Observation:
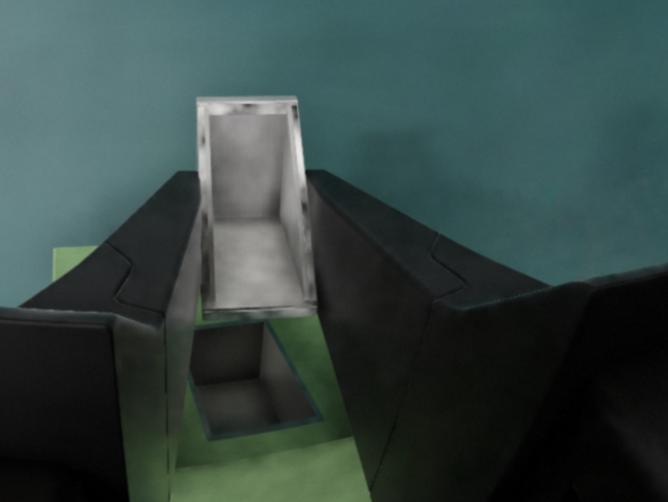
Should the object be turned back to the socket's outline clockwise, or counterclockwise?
counterclockwise
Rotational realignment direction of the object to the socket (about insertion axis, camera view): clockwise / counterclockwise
counterclockwise
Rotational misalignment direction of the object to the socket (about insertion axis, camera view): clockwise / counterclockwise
clockwise
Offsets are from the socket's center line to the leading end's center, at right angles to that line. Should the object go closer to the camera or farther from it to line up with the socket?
Closer
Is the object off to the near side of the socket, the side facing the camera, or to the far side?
far
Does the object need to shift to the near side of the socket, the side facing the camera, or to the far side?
near
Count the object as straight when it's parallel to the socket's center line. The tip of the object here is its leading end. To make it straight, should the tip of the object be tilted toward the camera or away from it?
The tip should be tilted 6° toward the camera.
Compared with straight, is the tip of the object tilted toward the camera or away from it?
The tip is tilted 6° away from the camera.
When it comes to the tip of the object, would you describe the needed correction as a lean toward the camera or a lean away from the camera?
Toward
